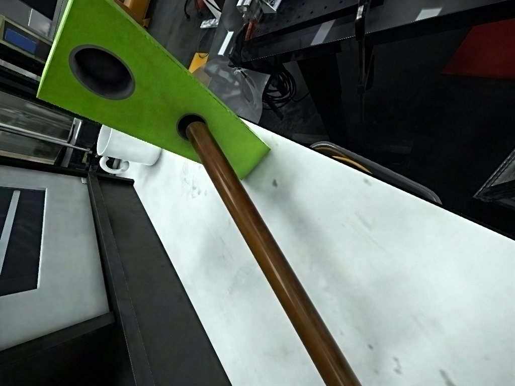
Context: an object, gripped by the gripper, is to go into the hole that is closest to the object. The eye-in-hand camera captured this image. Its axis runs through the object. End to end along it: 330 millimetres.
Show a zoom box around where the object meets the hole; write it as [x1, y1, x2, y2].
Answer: [140, 90, 240, 190]
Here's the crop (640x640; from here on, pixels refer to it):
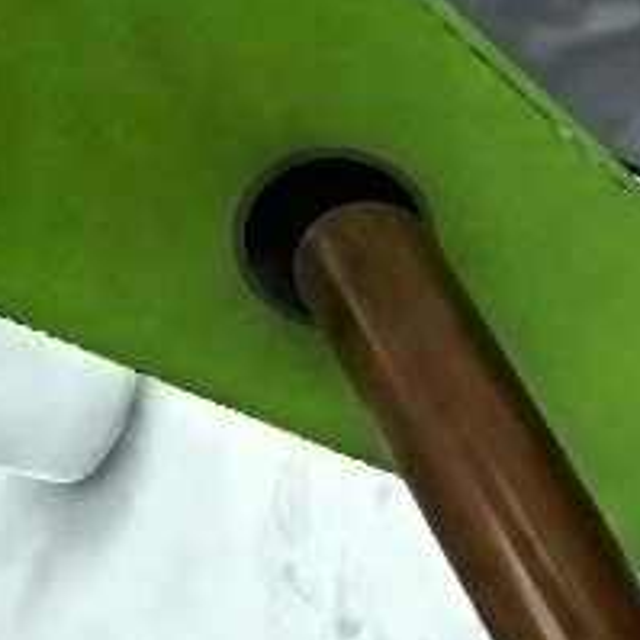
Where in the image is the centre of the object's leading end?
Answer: [361, 253]
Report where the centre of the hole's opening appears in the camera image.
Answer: [340, 244]
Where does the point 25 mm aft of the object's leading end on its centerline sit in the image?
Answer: [450, 407]
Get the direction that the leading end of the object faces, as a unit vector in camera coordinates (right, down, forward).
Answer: [-0.51, -0.79, 0.35]
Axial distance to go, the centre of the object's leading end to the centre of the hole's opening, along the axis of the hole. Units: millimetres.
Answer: 3.3 mm
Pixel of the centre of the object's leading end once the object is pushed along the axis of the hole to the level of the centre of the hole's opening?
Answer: [352, 238]
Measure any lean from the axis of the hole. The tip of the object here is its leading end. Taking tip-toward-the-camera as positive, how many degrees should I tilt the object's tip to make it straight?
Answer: -8 degrees
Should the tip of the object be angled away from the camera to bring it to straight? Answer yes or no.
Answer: yes
